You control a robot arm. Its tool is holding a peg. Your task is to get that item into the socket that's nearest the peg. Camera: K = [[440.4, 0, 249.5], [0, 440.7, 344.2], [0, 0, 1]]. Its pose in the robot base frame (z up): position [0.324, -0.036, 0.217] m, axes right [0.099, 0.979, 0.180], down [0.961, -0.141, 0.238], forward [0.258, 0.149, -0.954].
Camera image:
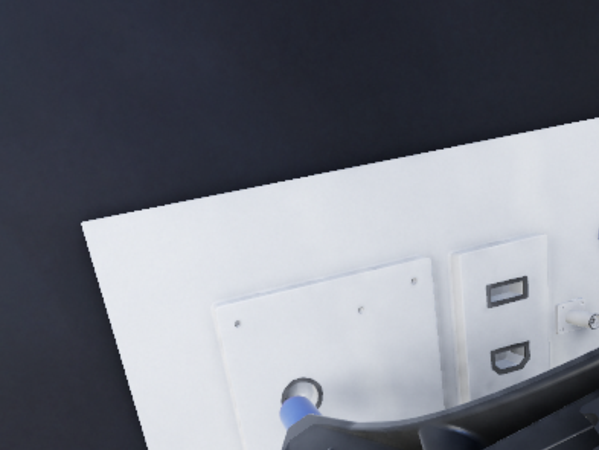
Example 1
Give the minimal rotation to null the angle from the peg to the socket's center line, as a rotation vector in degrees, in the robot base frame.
[-1, 1, 0]

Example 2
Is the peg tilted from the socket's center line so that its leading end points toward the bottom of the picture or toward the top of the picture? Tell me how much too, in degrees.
0°

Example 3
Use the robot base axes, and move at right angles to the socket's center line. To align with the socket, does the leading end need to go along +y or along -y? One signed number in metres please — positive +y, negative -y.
0.0103

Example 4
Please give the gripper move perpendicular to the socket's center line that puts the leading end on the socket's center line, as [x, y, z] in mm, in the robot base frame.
[5.2, 10.3, 0.0]

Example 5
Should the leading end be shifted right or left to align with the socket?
right

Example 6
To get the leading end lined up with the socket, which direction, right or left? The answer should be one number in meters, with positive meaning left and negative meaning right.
-0.0108

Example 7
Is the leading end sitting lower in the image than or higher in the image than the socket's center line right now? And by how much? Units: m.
higher, 0.0042 m

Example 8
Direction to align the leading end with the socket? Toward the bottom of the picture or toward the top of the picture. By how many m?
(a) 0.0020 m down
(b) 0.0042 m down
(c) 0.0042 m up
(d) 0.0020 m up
b

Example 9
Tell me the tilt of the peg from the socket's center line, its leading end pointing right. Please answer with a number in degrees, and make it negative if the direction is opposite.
1

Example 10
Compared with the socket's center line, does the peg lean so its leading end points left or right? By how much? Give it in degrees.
right, 1°
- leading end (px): [296, 412]
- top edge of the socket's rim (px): [302, 382]
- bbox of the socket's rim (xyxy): [285, 382, 318, 414]
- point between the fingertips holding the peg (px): [316, 434]
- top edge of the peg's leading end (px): [297, 395]
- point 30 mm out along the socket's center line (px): [322, 422]
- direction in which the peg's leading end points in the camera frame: [-0.17, -0.23, 0.96]
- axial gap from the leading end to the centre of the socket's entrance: 0.0269 m
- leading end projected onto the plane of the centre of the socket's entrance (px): [281, 391]
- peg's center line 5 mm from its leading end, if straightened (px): [300, 417]
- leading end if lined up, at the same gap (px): [319, 419]
